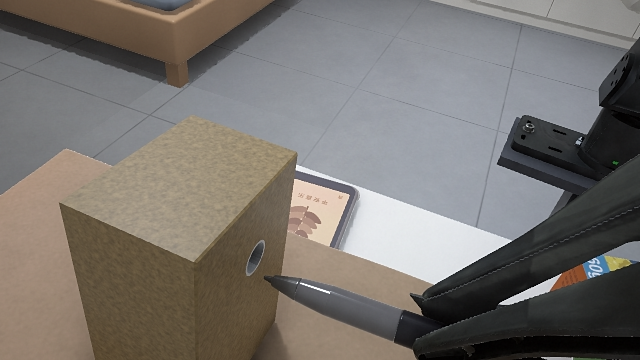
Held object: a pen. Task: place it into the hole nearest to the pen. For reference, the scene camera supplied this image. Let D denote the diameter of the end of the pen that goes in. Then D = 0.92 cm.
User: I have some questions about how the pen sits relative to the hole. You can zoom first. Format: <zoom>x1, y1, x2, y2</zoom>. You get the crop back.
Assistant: <zoom>220, 210, 370, 360</zoom>
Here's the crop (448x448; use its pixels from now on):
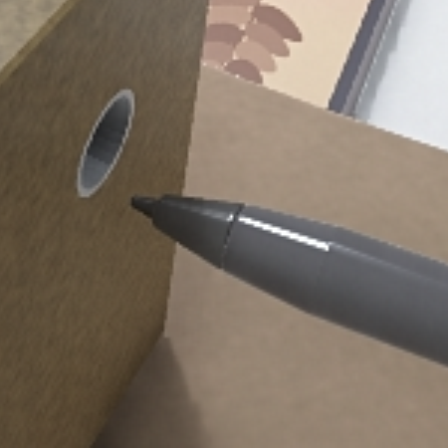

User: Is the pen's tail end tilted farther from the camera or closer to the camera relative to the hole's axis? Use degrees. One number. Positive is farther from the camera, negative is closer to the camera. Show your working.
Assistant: If it were straight, the pen would be seen about 74° from end-on
It's seen about 72° from end-on
Its tail end leans 74 - 72 = 2° closer to the camera, so its leading end points farther from the camera
Final answer: -2
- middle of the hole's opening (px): (106, 143)
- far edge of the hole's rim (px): (119, 149)
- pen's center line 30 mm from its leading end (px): (404, 299)
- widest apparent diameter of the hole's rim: 101 px
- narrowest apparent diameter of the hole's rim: 30 px
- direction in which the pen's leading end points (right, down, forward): [-0.93, -0.27, 0.26]
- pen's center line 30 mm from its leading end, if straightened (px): (399, 316)
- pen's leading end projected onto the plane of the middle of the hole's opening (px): (93, 184)
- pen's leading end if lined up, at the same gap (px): (142, 158)
